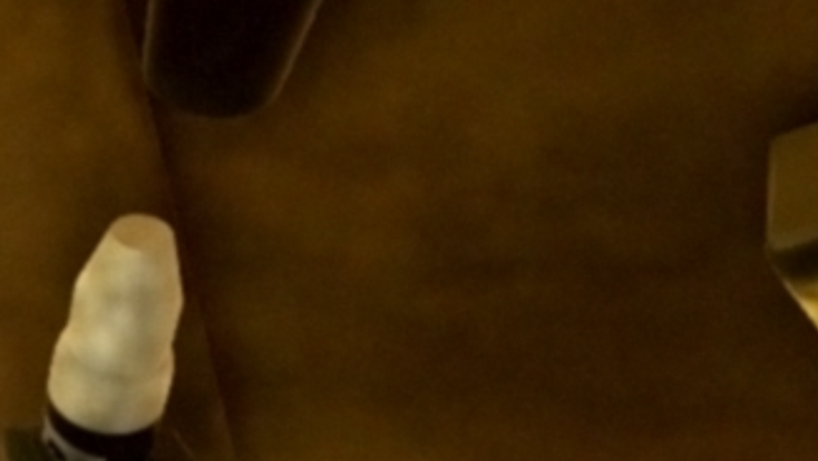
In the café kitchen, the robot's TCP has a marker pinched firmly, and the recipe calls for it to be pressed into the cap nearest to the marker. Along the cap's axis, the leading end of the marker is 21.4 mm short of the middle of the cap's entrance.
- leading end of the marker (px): (142, 232)
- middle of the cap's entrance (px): (210, 76)
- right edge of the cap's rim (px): (277, 88)
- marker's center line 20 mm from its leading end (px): (115, 348)
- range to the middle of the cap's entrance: 12.5 cm
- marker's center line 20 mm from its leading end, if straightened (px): (115, 337)
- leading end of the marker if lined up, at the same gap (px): (170, 222)
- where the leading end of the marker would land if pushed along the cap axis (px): (178, 86)
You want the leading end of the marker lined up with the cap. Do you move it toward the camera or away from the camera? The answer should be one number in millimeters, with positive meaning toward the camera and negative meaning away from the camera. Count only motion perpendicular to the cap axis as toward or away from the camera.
-3
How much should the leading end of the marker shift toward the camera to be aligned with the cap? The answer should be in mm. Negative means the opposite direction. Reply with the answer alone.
-3
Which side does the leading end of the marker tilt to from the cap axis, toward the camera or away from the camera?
away
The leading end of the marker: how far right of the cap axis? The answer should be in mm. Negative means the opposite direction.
-3
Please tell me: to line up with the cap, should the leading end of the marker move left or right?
right
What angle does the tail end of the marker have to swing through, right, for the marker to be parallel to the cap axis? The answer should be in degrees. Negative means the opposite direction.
-1
